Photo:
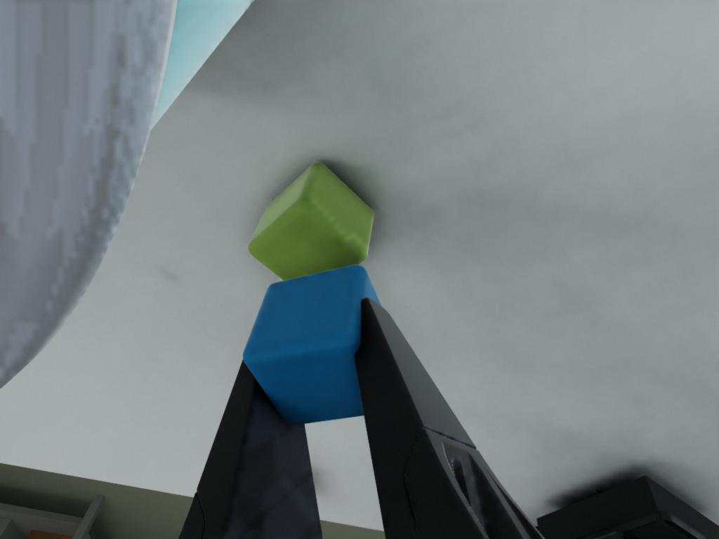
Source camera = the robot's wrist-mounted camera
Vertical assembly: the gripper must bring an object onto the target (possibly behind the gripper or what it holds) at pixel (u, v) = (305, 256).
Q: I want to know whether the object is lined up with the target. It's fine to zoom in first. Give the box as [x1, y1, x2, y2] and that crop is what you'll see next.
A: [200, 100, 550, 450]
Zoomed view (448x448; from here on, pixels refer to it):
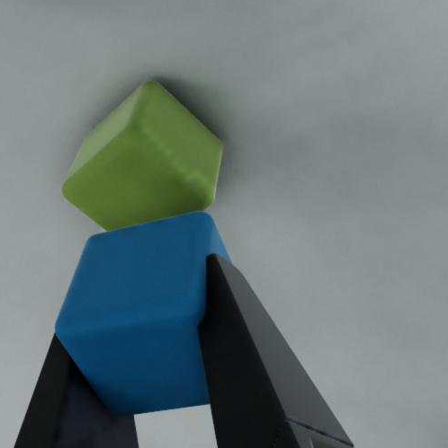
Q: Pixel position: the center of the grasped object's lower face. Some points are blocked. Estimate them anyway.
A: (169, 265)
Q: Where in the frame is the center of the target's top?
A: (134, 200)
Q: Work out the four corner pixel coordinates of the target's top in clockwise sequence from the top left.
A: (57, 195), (130, 130), (214, 205), (138, 260)
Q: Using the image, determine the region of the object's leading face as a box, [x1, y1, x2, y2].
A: [86, 203, 249, 319]
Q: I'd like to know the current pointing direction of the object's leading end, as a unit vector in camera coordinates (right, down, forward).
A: [0.10, -0.61, 0.79]
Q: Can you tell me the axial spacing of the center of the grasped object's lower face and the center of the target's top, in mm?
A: 18 mm
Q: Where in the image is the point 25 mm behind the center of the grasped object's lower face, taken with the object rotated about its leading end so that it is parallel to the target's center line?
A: (147, 363)
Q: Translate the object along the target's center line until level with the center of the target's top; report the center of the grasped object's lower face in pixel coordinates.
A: (182, 211)
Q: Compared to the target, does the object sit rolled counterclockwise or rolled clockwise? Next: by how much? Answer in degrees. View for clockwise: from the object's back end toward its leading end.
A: clockwise, 25°
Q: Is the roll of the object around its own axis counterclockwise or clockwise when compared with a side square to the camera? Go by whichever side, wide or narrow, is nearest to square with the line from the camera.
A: counterclockwise
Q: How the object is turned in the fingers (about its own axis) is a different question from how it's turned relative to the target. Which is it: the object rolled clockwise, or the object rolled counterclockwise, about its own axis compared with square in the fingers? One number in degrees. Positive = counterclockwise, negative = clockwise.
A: -12
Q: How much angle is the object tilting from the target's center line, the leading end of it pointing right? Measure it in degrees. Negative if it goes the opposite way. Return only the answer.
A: -1
